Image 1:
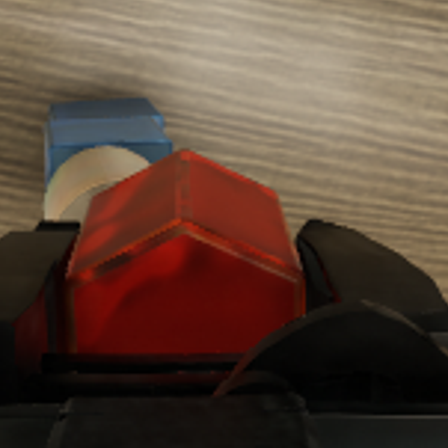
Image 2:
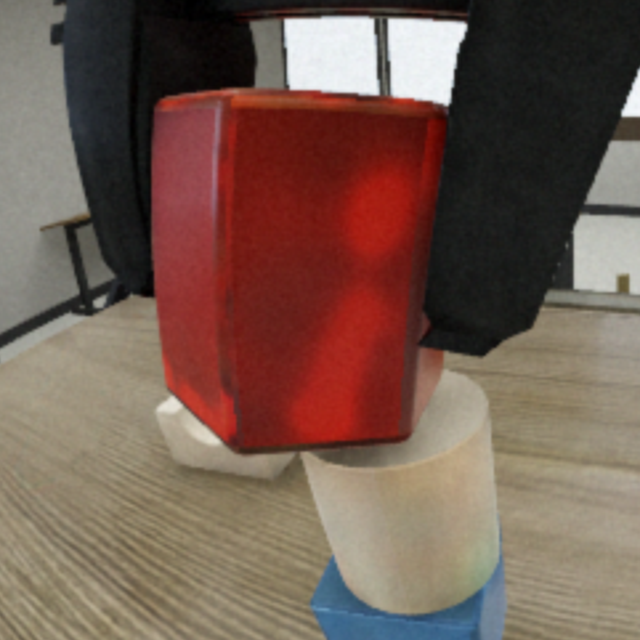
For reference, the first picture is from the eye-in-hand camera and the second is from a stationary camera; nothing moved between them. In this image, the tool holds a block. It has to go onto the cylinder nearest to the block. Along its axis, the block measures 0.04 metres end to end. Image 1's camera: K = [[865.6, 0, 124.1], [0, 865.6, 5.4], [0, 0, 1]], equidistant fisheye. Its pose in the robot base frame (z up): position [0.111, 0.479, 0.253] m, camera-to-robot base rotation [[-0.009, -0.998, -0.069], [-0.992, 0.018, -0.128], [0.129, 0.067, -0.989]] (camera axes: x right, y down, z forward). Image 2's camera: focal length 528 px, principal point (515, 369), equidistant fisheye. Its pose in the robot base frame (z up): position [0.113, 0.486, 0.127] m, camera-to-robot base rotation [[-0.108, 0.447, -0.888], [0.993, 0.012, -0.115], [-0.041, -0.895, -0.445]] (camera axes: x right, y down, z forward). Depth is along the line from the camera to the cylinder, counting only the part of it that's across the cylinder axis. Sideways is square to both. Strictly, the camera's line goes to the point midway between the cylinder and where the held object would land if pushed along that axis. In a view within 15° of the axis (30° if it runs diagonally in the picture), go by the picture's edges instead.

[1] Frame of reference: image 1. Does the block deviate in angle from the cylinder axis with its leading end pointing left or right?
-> Right

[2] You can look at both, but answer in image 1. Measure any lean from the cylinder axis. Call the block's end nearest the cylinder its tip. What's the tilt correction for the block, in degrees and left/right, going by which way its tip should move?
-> 11.3° left

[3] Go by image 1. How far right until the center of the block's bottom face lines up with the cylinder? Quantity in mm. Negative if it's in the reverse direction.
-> -11.7

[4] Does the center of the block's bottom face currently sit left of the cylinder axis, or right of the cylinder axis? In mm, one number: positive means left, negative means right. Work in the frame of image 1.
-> -11.7

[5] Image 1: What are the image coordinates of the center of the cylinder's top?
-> (121, 248)

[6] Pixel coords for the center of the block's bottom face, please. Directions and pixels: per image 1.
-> (183, 242)

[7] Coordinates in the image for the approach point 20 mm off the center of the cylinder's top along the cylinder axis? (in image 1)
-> (135, 285)

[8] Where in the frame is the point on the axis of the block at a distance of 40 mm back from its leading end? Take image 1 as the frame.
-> (184, 339)

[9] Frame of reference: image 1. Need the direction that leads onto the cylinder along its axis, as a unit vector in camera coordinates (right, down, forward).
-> [-0.13, -0.07, 0.99]

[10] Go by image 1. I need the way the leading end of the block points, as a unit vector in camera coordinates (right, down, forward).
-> [0.06, -0.12, 0.99]

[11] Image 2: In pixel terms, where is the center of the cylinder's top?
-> (390, 408)

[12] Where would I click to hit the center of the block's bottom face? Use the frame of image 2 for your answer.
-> (306, 386)

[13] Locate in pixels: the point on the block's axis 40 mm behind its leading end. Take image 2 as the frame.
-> (319, 99)

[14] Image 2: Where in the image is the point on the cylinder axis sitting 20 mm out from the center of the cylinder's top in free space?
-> (369, 275)

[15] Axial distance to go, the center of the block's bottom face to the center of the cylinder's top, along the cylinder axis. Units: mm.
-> 4.3 mm

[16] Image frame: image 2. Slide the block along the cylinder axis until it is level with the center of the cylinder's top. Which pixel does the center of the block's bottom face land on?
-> (312, 412)

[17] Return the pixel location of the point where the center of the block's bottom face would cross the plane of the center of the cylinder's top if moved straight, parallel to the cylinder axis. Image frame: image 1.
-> (179, 235)

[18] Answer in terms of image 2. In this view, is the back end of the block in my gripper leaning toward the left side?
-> No

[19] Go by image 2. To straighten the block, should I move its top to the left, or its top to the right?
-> Top to the left
